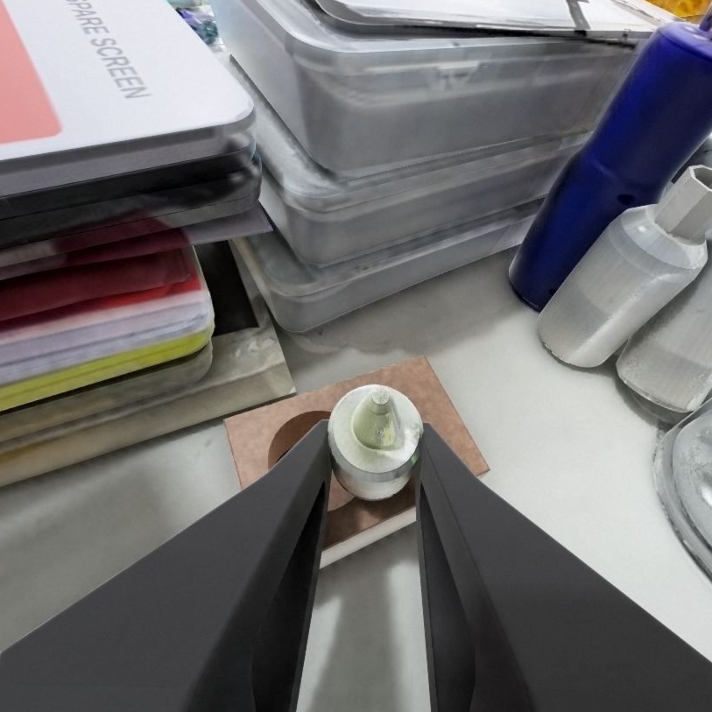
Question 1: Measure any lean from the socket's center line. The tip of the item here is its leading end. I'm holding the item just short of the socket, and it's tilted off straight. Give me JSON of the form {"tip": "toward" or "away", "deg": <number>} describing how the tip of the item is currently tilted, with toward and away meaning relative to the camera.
{"tip": "away", "deg": 5}

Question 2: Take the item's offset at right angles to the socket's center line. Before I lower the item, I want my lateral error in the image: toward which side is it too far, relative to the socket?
The right.

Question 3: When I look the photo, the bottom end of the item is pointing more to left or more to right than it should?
right

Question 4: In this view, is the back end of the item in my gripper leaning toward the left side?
Yes
